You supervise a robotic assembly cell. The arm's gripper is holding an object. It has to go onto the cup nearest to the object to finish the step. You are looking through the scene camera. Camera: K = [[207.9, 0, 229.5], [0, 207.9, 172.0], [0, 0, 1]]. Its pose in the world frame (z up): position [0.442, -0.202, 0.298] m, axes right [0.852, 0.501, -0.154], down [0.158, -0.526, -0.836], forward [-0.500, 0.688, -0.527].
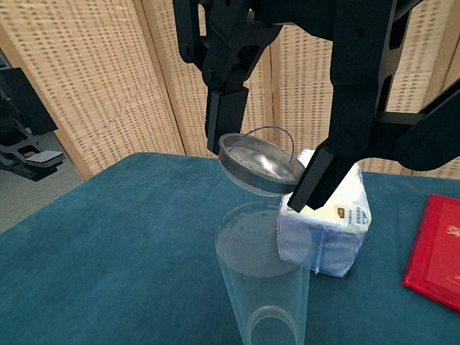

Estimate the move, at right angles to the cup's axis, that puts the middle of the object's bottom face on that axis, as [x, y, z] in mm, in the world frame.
[0.5, 0.2, 0.0]

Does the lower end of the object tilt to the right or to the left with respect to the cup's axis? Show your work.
Lower end at (253, 176)
30 mm back along its center line: (276, 129)
If it were straight, that would be at (248, 127)
The difference has a component of 28.1 px to the right
At about 2.0 px/mm, that's 28.1 / 2.0 = 14.0 mm
Its top leans asin(14.0 / 30) = 28° that way, so its lower end points to the left
=> left

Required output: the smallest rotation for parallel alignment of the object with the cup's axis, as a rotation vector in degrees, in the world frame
[16, -23, 0]

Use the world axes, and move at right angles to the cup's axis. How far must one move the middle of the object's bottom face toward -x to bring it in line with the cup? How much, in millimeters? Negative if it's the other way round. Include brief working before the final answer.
Move to the right ≈ 0.5 mm, along [0.88, 0.48, 0.00]
Move away from the viewer ≈ -0.1 mm, along [-0.48, 0.88, 0.00]
x: 0.5 × 0.88 + -0.1 × -0.48 = 0.5 mm
=> -0.5

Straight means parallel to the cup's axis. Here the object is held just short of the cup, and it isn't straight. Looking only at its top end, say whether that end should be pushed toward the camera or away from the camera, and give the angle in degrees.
Toward the camera, 4°

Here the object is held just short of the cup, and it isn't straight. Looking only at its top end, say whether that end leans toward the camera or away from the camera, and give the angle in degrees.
Away from the camera, 4°

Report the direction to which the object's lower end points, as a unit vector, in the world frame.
[-0.38, -0.27, -0.88]

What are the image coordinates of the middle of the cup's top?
(260, 231)

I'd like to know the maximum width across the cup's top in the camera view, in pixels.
98 px

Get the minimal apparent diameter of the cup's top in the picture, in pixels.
77 px

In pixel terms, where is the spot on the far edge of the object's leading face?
(251, 161)

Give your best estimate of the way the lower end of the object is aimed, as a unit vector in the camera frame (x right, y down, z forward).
[-0.33, 0.82, 0.47]

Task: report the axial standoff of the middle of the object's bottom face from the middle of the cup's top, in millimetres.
46.6 mm

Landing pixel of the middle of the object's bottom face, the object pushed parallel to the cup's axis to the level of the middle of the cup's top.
(260, 231)
